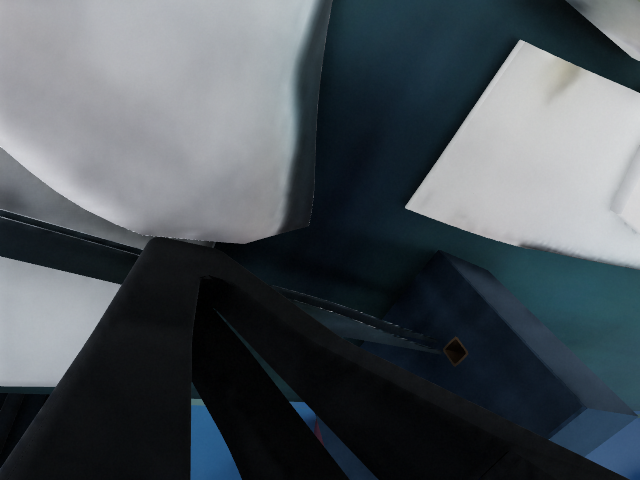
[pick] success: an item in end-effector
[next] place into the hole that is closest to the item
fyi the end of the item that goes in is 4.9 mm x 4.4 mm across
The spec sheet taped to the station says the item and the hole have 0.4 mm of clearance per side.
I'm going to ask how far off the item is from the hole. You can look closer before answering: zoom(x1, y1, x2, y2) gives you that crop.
zoom(330, 250, 490, 410)
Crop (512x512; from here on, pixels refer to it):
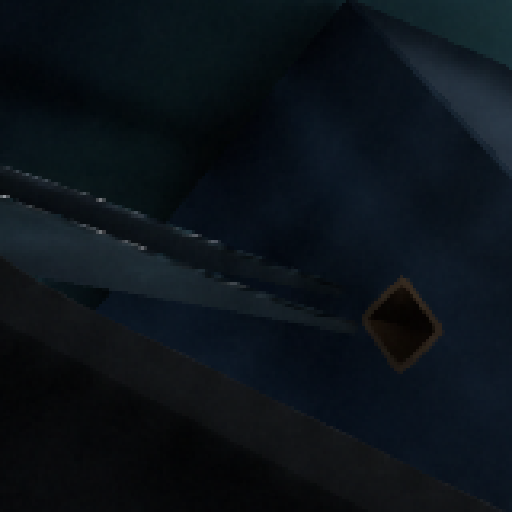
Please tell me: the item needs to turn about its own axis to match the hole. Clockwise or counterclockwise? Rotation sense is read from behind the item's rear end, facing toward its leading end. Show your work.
Across its leading end, its midline runs from [338, 286] to [356, 333]
Matched to the hole, that would run from [334, 289] to [360, 329]
So it's rolled about 14° clockwise
Answer: counterclockwise
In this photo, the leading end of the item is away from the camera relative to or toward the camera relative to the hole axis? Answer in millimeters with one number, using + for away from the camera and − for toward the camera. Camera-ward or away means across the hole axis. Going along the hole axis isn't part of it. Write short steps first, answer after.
Leading end at [347, 309], hole at [400, 324]
Gap along the axis ≈ 2.1 mm
Pushed straight in, it lands at [361, 312]
Its miss has a component of 40.5 px away from the camera
Scale that way ≈ 9.0 px/mm
Offset = 40.5 / 9.0 = 4.5 mm
Answer: +4.5
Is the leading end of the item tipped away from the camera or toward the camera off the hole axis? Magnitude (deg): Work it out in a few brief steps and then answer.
Leading end at [347, 309]
30 mm back along its center line: [103, 245]
If it were straight, that would be at [103, 251]
The difference has a component of 0.9 px away from the camera
At about 7.75 px/mm, that's 0.9 / 7.75 = 0.1 mm
Its rear end leans asin(0.1 / 30) = 0° that way
Answer: 0°
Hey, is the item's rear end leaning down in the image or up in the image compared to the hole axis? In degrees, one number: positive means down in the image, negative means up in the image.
-1
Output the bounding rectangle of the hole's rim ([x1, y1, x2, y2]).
[366, 281, 437, 368]
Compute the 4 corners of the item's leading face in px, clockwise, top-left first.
[334, 288], [342, 283], [360, 330], [351, 335]
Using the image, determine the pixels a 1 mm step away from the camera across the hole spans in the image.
9.3
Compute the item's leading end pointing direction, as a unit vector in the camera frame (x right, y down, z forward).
[0.82, 0.31, 0.48]
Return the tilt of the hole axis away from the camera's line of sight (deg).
38°
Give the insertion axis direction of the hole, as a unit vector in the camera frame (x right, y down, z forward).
[0.82, 0.30, 0.49]
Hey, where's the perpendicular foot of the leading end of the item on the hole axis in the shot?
[386, 321]
